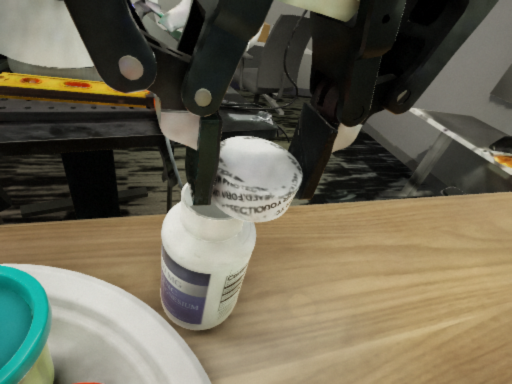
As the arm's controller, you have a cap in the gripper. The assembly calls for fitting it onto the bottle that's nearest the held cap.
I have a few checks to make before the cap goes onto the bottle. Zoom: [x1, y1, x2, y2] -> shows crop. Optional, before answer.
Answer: [130, 80, 350, 300]
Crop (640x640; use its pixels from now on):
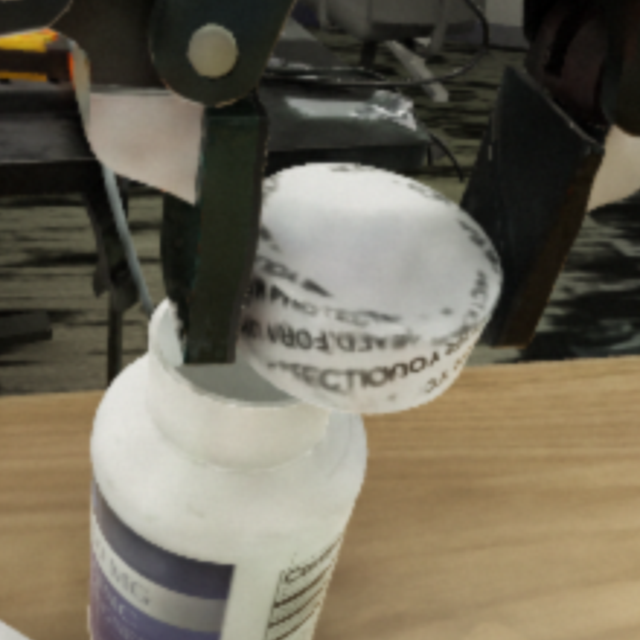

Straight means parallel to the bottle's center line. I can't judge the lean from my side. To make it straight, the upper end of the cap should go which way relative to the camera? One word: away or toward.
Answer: away

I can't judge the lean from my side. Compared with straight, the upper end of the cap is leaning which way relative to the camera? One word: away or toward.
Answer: toward

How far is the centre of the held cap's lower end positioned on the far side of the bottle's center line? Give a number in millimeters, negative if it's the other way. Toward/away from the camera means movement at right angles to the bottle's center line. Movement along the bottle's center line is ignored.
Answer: 3.1

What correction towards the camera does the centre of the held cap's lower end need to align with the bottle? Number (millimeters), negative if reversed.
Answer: 3.1

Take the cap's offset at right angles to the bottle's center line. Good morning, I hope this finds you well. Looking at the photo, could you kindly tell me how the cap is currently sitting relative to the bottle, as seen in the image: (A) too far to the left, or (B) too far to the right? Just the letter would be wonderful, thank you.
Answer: B

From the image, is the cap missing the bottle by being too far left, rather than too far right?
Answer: No

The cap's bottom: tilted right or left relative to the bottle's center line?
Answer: Left

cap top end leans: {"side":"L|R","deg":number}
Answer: {"side":"R","deg":3}
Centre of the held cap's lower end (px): (345, 324)
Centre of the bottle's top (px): (251, 336)
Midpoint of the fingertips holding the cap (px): (345, 320)
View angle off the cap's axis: 48 degrees
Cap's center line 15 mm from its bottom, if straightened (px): (365, 245)
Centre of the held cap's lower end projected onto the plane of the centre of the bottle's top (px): (340, 342)
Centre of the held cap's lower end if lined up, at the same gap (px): (254, 318)
